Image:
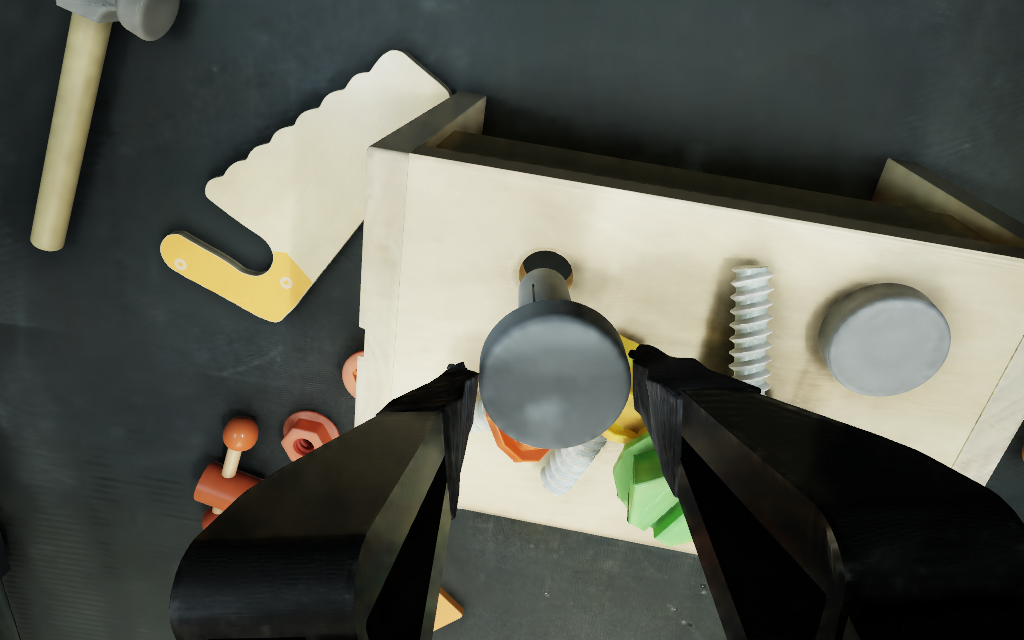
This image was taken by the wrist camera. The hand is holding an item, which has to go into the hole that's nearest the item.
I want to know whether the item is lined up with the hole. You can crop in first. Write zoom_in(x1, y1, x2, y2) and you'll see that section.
zoom_in(460, 230, 630, 400)
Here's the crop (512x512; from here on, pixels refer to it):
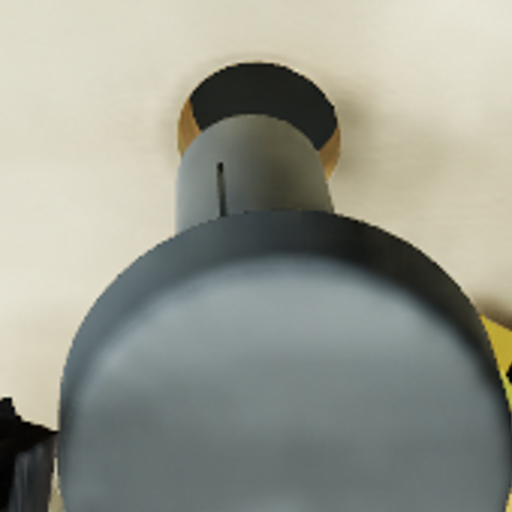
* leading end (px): x=250, y=183
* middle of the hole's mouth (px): x=258, y=138
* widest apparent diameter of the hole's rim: 163 px
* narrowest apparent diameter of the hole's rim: 150 px
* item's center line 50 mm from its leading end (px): x=283, y=442
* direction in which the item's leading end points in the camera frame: [-0.01, -0.41, 0.91]
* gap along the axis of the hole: 11.3 mm
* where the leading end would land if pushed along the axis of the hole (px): x=259, y=138
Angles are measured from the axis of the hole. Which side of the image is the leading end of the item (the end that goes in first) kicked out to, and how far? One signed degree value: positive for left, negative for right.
6.8°
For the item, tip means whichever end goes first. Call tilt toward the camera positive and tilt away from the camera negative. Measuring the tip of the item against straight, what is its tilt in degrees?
-2.9°
